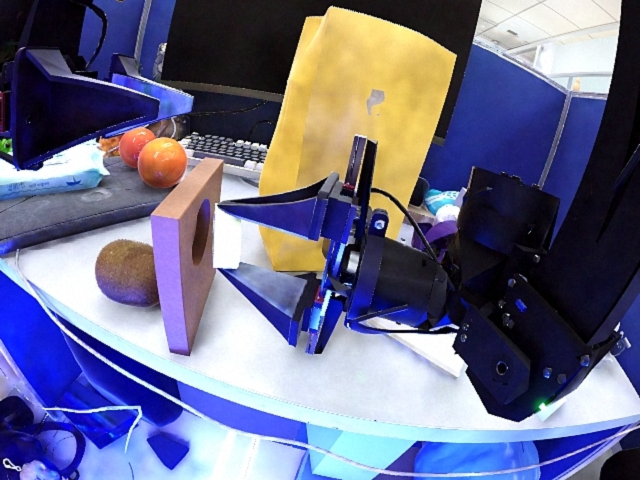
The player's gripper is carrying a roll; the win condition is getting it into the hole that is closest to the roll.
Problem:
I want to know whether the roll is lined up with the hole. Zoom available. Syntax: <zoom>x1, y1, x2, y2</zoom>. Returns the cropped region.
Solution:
<zoom>150, 170, 280, 300</zoom>
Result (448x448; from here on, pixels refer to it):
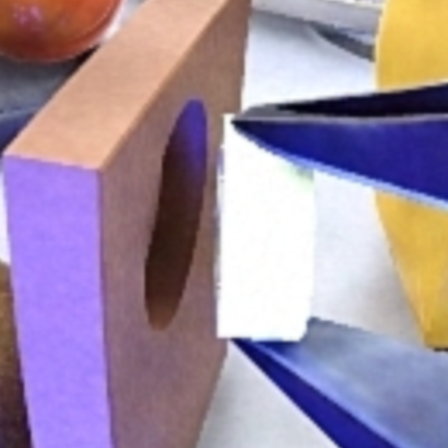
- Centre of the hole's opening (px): x=178, y=215
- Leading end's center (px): x=217, y=225
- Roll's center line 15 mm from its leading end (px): x=288, y=227
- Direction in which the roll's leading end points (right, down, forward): [-0.92, -0.03, -0.38]
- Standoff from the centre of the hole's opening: 8.8 mm
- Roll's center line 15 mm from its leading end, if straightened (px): x=287, y=236
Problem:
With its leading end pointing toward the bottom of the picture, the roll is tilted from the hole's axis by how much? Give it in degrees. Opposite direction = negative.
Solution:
+7
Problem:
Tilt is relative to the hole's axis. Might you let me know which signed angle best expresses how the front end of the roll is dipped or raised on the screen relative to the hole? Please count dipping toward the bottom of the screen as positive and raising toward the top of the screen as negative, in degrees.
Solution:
+7°
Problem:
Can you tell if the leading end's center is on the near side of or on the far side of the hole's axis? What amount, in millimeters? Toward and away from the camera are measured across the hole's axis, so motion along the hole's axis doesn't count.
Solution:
Unclear from this view: probably between 3.0 mm to the near side and 11.0 mm to the far side. A closer look or another angle would help.
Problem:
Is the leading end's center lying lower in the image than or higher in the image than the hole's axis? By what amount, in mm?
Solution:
Lower, 0.6 mm
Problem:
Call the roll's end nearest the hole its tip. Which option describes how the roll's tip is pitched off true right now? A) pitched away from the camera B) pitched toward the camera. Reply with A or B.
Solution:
B
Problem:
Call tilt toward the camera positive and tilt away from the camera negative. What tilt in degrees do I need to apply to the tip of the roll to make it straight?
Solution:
-12°
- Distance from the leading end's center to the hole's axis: 0.7 mm
